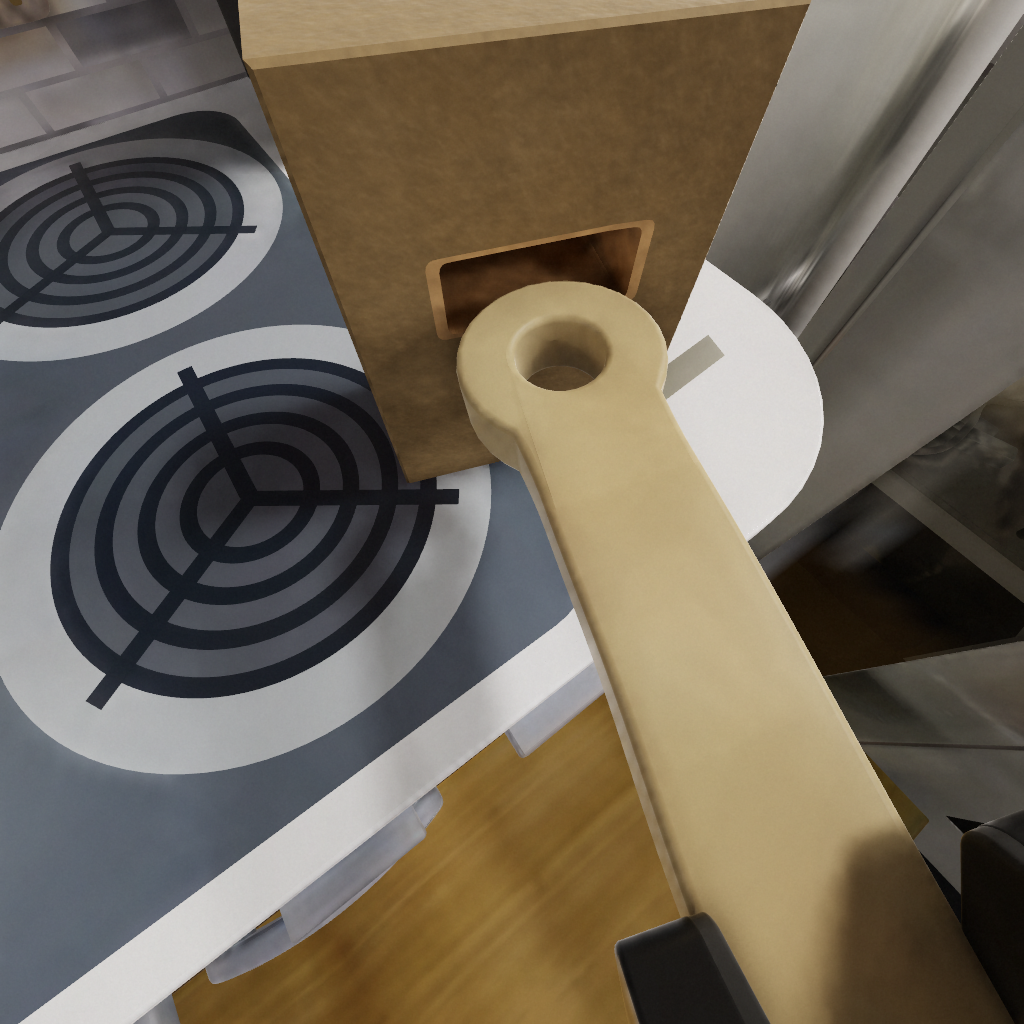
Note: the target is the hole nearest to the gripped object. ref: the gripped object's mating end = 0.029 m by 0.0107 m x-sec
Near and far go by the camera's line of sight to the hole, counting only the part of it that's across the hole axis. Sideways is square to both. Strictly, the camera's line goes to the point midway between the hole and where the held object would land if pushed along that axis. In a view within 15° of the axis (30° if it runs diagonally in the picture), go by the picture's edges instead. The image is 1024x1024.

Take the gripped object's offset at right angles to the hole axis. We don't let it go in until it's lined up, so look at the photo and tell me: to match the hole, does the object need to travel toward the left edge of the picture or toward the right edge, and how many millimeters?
Toward the right edge, 3.5 mm

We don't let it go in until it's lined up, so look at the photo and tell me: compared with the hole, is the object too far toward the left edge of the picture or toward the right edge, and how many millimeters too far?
Toward the left edge, 3.5 mm

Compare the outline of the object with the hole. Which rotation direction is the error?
Counterclockwise

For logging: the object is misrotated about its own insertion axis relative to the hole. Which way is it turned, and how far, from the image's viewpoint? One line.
counterclockwise 5.7 degrees

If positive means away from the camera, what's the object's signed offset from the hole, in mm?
+1.7 mm

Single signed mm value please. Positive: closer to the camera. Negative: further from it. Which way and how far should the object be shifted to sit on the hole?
1.7

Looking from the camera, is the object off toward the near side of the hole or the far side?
Far side
